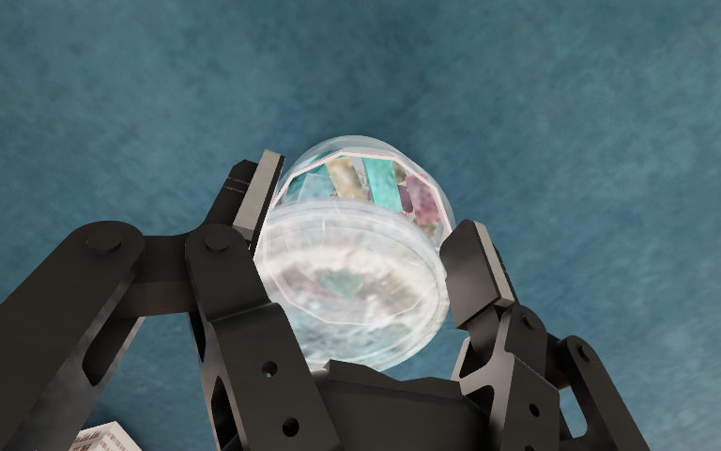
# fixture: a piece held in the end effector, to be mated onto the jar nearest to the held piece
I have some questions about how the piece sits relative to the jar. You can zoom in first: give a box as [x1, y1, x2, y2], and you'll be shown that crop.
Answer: [100, 1, 550, 451]
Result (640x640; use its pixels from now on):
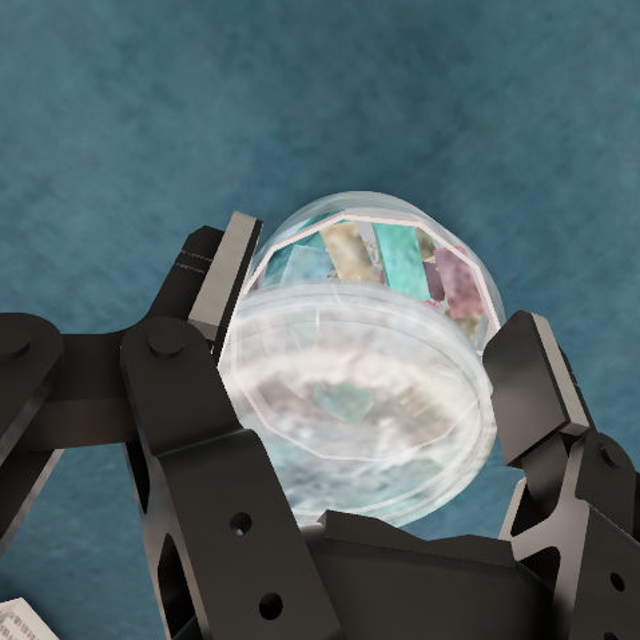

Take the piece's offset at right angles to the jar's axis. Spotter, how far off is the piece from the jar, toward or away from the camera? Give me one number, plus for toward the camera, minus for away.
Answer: -14.9 mm

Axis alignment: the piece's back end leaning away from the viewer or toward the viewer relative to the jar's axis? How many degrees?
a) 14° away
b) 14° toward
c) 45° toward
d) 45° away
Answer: a

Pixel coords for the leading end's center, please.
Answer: (329, 417)

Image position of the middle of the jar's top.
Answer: (366, 352)

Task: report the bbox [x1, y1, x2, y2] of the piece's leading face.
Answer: [161, 278, 486, 509]

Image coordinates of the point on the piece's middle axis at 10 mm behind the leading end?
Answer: (329, 442)

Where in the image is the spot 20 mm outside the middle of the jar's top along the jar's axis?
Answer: (369, 380)

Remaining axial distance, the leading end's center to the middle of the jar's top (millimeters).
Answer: 16.4 mm

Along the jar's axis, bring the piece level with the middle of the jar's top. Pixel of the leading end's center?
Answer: (330, 391)

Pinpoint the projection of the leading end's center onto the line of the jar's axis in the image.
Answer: (369, 374)

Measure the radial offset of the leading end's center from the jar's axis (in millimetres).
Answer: 19.6 mm
